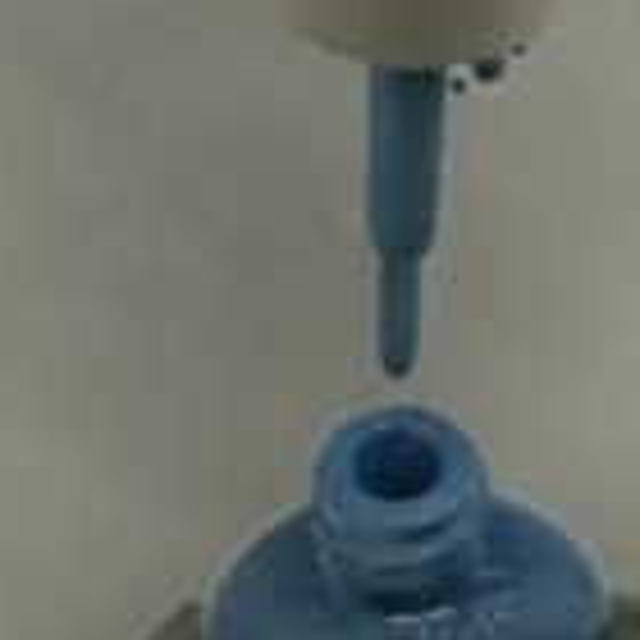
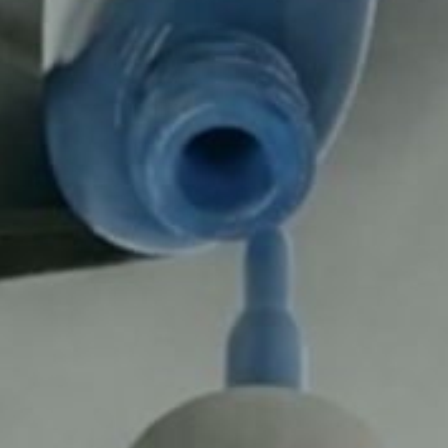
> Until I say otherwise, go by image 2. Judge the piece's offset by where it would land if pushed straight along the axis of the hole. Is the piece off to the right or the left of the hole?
It's off to the right.
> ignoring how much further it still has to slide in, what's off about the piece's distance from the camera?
it's too far
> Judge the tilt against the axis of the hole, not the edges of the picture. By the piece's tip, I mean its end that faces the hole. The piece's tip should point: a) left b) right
a
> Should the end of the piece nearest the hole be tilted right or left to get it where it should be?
left
